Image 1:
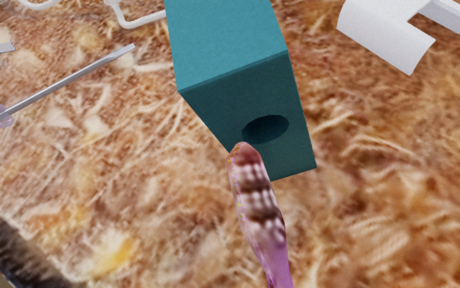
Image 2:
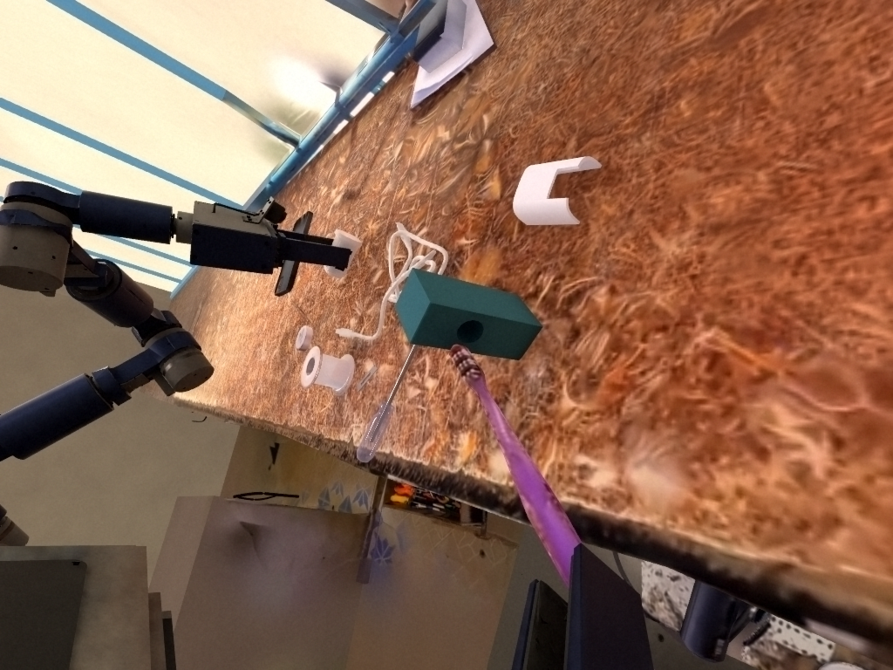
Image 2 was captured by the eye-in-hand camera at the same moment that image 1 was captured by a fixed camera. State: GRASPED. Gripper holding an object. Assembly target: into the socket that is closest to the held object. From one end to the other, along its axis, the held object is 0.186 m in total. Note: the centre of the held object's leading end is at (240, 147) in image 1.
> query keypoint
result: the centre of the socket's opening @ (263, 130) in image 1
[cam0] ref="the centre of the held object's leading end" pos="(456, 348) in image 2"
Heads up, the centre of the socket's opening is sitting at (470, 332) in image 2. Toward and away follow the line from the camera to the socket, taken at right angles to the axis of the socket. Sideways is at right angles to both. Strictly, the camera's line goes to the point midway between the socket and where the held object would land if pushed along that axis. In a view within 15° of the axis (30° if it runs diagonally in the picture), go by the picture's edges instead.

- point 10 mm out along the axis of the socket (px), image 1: (270, 155)
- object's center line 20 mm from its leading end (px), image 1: (255, 205)
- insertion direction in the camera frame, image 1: [-0.19, -0.86, 0.47]
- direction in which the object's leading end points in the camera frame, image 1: [-0.20, -0.86, 0.46]
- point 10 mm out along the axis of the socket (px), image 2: (476, 342)
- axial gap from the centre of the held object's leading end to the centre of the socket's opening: 8.3 mm
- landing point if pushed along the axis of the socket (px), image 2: (452, 339)
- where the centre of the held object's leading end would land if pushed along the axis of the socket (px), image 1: (235, 125)

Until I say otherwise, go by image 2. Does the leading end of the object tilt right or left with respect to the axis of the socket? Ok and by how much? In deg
1 degree left
